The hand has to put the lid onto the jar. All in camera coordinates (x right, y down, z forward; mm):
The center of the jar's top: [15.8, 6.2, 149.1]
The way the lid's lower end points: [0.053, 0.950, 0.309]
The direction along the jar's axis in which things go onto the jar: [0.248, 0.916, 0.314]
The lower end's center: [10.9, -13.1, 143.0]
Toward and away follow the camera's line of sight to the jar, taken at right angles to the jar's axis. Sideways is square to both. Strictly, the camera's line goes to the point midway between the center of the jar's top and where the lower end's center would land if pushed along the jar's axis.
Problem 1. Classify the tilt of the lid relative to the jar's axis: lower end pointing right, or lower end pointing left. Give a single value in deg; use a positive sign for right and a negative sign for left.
-11
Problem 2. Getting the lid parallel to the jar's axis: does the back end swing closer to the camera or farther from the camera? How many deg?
1° closer
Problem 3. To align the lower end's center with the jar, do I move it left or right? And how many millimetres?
0.3 mm left
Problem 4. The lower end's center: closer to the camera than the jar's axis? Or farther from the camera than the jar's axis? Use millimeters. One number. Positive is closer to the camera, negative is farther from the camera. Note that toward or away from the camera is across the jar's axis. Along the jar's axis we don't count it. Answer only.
-0.4
